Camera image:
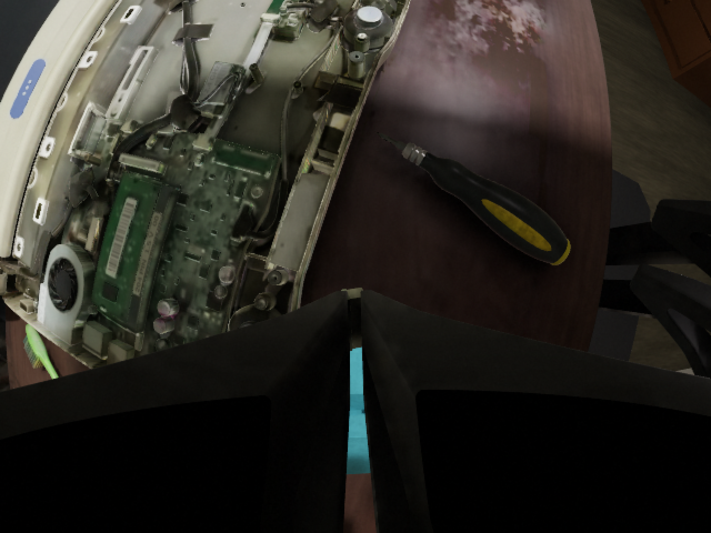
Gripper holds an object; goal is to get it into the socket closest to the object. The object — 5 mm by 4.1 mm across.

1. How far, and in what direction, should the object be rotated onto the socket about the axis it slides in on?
10.6 degrees clockwise
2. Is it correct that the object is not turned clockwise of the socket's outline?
Yes
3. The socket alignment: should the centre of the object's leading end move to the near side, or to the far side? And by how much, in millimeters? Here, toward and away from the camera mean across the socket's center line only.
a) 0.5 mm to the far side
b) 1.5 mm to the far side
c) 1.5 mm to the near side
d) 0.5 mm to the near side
b
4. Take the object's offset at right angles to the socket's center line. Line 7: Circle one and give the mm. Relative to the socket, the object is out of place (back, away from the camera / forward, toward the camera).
Forward, toward the camera, 1.5 mm
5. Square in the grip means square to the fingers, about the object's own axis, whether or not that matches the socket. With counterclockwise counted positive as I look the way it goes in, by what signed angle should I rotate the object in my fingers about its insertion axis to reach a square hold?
-12.3°
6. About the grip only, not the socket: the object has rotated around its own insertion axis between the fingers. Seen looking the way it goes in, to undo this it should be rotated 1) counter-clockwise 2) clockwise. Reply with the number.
2
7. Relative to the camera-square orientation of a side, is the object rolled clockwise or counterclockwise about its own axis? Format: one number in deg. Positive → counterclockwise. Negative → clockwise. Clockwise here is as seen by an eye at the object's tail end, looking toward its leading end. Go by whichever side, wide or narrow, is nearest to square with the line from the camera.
11.4
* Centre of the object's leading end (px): [355, 344]
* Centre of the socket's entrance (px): [359, 404]
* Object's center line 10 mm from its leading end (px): [354, 317]
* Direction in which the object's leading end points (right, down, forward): [0.02, 0.83, 0.56]
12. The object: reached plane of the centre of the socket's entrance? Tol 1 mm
No
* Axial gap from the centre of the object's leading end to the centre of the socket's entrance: 31.1 mm
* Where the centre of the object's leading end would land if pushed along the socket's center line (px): [359, 407]
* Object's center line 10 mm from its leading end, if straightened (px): [353, 316]
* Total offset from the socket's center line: 1.5 mm
